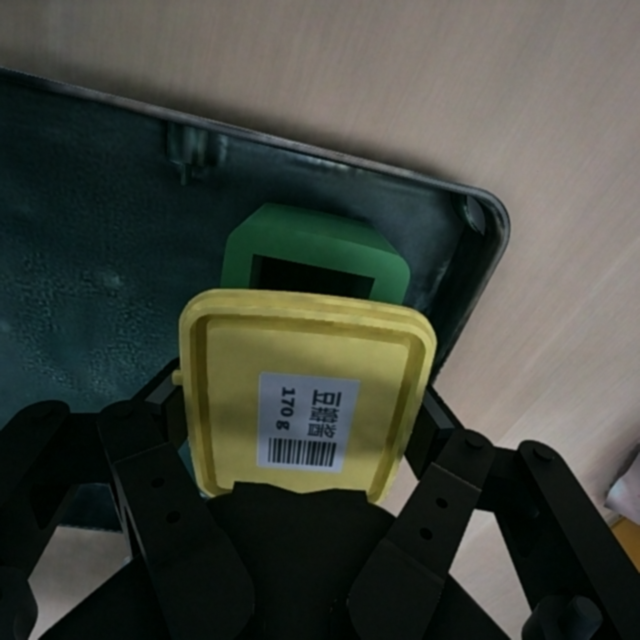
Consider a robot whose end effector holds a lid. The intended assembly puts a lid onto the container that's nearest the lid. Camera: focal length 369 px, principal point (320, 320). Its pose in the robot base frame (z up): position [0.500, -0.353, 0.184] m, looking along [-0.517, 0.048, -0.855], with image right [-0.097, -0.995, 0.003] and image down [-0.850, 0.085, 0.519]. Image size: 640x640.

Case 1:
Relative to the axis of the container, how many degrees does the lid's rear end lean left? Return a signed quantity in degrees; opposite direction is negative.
0.5
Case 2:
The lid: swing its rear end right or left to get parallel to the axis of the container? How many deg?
0.5° right
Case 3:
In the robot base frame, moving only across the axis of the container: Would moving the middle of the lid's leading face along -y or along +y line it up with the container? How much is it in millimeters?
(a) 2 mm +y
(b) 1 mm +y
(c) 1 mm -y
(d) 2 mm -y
d
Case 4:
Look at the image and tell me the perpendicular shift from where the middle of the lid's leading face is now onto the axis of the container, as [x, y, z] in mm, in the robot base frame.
[6.6, -1.8, 0.0]
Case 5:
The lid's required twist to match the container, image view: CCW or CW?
CW
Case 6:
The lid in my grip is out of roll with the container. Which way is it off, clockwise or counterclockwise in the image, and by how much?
Counterclockwise, by 7.8°.
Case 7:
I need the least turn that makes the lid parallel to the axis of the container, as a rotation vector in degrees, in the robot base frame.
[0, 0, 0]
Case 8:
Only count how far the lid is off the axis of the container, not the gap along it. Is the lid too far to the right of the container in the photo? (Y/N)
N
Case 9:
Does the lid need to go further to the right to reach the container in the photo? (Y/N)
Y
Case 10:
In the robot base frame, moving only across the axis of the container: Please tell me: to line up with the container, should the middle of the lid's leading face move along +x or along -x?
+x
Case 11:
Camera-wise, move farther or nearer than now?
Nearer
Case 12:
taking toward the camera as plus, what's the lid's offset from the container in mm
-7 mm
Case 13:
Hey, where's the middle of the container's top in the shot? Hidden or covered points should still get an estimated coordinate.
(303, 335)
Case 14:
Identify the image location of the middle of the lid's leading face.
(296, 411)
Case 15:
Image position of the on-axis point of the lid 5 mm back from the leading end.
(295, 423)
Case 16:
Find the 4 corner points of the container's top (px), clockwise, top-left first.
(228, 212), (424, 259), (356, 423), (206, 397)
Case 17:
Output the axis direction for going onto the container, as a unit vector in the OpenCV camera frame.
[0.00, -0.52, 0.85]
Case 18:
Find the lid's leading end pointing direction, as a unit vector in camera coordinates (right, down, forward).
[0.01, -0.52, 0.85]
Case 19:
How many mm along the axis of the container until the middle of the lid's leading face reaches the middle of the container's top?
35 mm
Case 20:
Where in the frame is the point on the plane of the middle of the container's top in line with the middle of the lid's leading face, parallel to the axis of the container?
(300, 349)
